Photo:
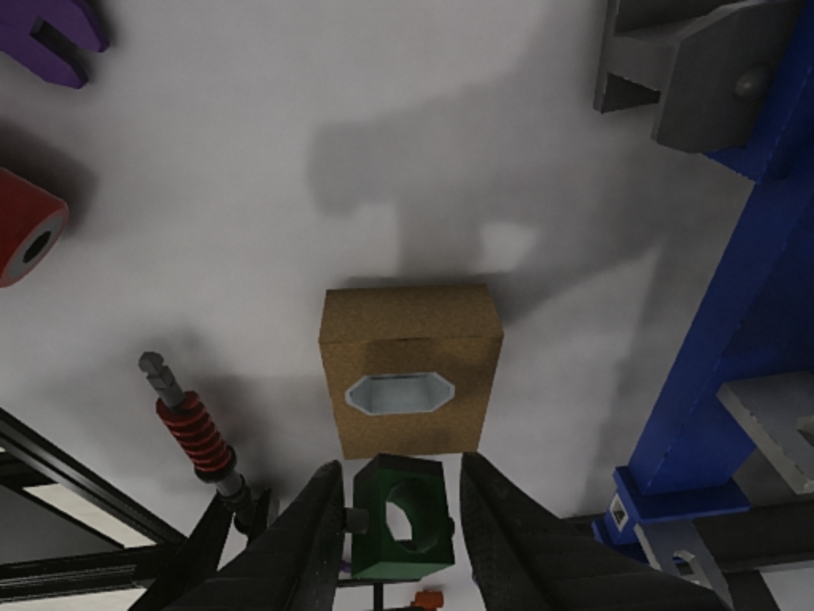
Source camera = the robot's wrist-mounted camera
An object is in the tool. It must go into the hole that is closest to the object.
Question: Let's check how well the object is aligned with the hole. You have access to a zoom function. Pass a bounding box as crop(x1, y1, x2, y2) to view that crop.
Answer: crop(200, 281, 530, 611)
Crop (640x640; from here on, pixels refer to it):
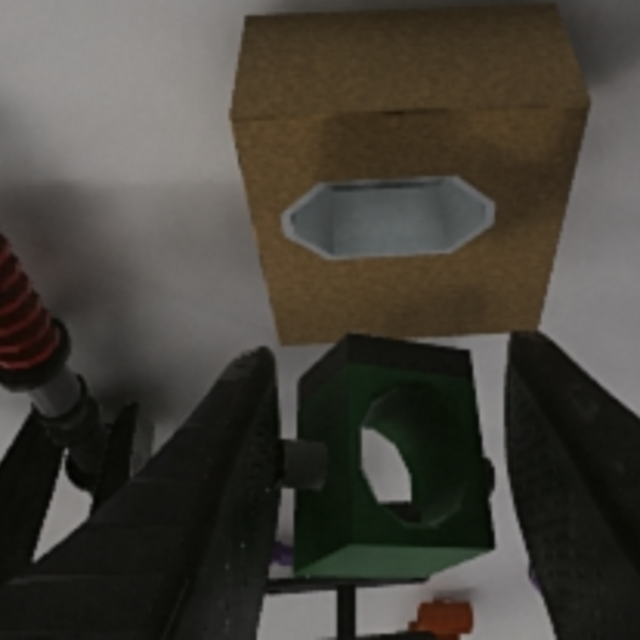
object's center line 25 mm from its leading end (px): [391, 542]
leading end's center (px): [383, 363]

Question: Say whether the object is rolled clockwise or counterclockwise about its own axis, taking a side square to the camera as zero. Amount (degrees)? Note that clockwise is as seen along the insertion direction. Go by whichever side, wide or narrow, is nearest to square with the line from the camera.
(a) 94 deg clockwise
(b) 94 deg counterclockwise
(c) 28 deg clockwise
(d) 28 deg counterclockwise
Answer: c
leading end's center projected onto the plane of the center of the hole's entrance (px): [376, 221]

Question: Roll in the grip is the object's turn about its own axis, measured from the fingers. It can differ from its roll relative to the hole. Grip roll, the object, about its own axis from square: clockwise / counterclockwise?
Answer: clockwise
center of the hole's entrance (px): [389, 219]
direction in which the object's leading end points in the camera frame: [-0.07, -0.72, 0.69]

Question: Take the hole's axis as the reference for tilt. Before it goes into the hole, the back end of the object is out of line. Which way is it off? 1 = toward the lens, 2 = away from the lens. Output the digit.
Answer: 2
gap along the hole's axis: 28.3 mm
